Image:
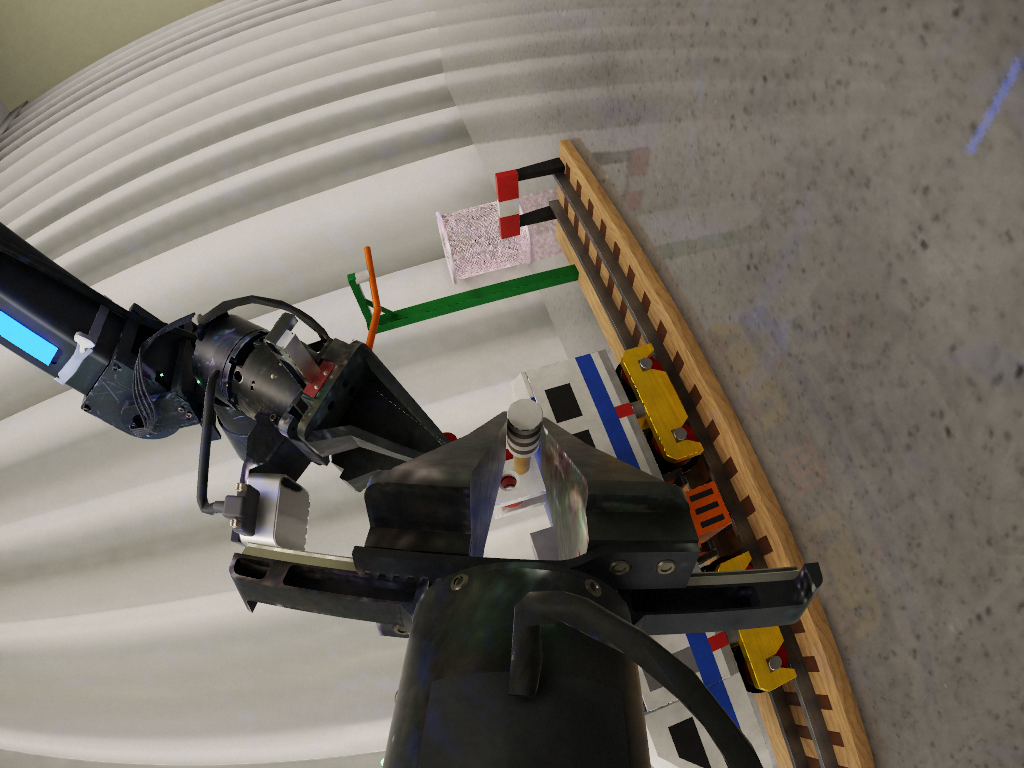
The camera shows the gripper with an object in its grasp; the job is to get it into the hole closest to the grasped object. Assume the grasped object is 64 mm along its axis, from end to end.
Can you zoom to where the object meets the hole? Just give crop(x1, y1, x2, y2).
crop(460, 420, 560, 520)
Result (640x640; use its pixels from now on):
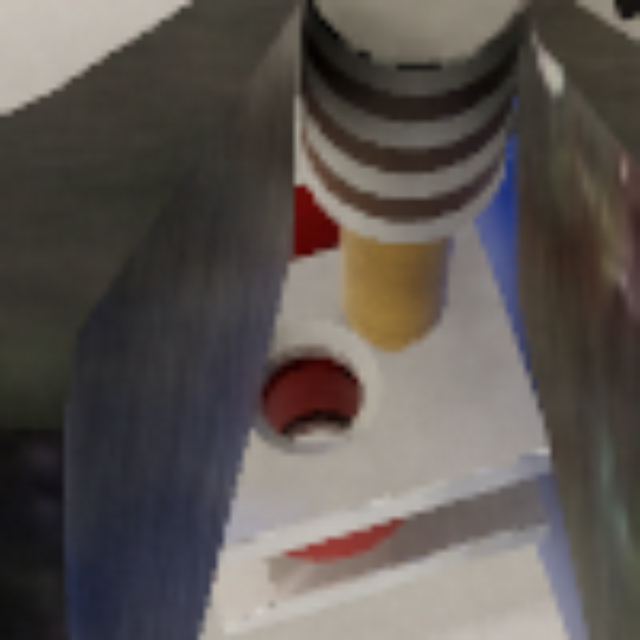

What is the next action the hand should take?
Move the object 6.7 mm left and 0.8 mm closer to the camera. Then slide it straight in.

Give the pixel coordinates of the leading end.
(390, 334)

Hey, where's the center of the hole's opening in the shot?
(308, 388)

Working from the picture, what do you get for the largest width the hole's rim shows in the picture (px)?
127 px

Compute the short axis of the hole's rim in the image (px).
116 px

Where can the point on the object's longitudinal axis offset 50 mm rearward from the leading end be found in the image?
(409, 58)

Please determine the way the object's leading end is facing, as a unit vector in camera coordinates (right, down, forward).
[-0.01, 0.51, 0.86]

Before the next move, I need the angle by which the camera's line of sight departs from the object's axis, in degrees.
20.7°

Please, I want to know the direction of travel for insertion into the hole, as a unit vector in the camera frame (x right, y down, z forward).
[0.02, 0.49, 0.87]

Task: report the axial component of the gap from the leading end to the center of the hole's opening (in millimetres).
10.0 mm

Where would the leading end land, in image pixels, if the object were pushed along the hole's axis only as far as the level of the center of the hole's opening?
(390, 375)
